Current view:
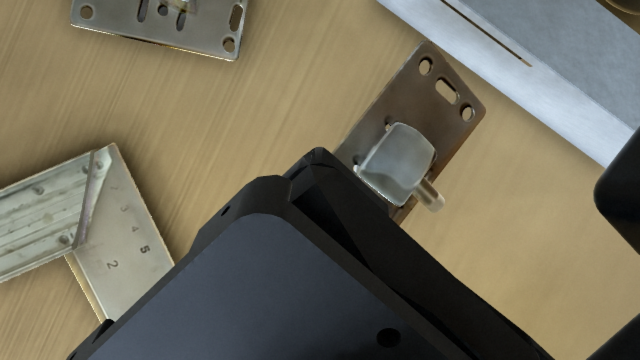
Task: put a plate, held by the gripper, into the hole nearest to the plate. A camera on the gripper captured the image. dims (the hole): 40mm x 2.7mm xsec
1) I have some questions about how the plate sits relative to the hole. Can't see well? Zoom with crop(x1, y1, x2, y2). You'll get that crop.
crop(340, 0, 590, 250)
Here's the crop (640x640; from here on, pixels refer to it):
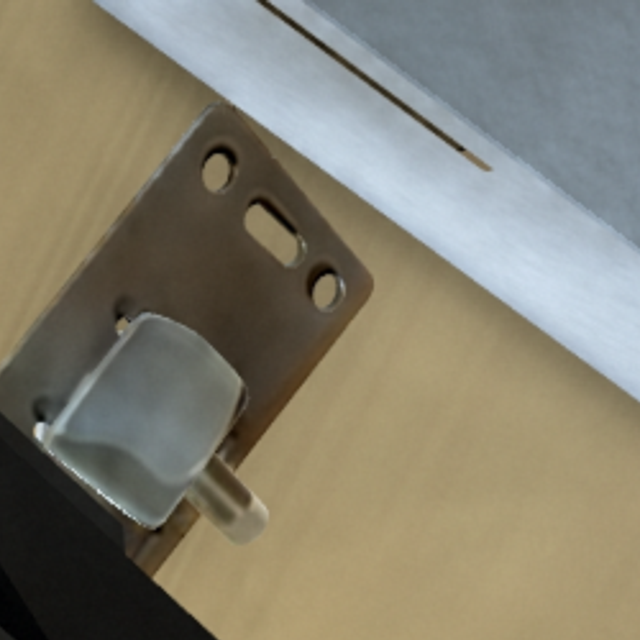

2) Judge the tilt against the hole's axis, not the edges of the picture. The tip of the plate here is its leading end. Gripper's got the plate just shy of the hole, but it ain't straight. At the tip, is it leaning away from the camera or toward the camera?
Away

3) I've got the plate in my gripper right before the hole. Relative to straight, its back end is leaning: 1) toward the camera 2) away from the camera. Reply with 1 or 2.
1

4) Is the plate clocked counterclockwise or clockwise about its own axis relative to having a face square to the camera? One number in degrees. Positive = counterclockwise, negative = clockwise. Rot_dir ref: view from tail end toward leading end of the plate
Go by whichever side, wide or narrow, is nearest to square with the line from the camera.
-32.7

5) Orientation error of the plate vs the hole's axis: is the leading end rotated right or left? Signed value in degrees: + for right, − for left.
3.1

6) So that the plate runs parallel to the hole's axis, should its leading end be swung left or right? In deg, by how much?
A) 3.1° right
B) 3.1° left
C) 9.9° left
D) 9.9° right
B

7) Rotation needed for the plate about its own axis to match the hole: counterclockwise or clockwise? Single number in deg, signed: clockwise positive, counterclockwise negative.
-20.9

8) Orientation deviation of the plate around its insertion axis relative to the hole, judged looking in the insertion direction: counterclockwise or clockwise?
clockwise

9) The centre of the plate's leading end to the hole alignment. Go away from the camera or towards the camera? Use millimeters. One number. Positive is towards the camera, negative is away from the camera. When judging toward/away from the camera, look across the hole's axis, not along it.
-2.3

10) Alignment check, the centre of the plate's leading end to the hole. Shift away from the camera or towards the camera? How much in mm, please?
Away, 2.3 mm

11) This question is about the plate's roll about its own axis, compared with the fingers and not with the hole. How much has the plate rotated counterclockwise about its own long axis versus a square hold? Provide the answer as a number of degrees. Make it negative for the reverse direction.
-12.2

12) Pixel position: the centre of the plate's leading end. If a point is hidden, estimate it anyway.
[302, 189]

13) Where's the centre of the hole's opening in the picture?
[349, 66]

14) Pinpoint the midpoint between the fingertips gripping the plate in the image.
[23, 545]

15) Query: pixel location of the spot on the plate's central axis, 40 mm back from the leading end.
[122, 420]

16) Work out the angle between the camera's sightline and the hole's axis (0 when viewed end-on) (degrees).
73.6°

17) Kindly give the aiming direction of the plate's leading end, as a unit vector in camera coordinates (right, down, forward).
[0.62, -0.79, 0.05]
